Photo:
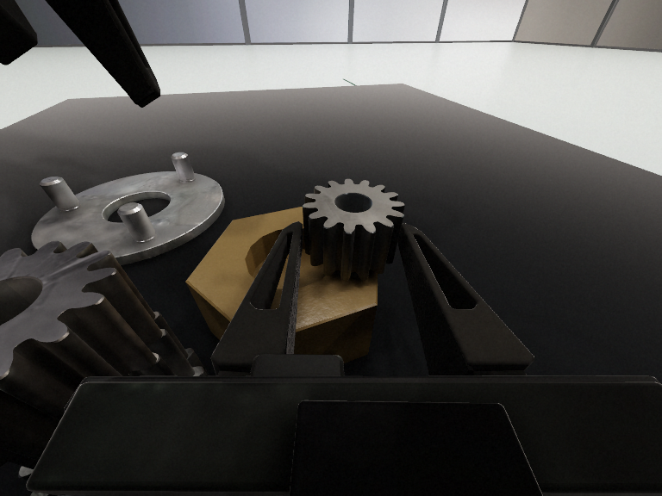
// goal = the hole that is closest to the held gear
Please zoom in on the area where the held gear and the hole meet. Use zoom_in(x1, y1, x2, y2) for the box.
zoom_in(200, 30, 580, 410)
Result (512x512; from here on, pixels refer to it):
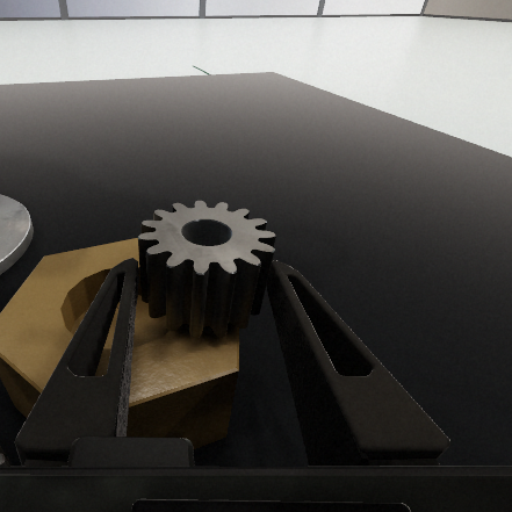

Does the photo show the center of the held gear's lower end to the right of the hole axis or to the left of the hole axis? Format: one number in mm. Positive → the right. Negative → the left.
27.7

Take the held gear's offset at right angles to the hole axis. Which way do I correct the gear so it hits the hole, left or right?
left

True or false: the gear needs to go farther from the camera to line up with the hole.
True
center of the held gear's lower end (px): [201, 294]
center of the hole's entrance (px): [124, 302]
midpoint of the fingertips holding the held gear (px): [203, 266]
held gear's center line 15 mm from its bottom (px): [204, 259]
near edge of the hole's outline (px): [119, 349]
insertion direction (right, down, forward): [0.00, 0.76, 0.65]
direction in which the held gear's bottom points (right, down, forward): [-0.02, 0.75, 0.66]
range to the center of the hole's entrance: 13.1 cm
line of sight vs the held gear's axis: 49°
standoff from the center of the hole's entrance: 4.7 mm
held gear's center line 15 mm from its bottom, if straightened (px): [203, 259]
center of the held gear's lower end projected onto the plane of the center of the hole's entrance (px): [200, 304]
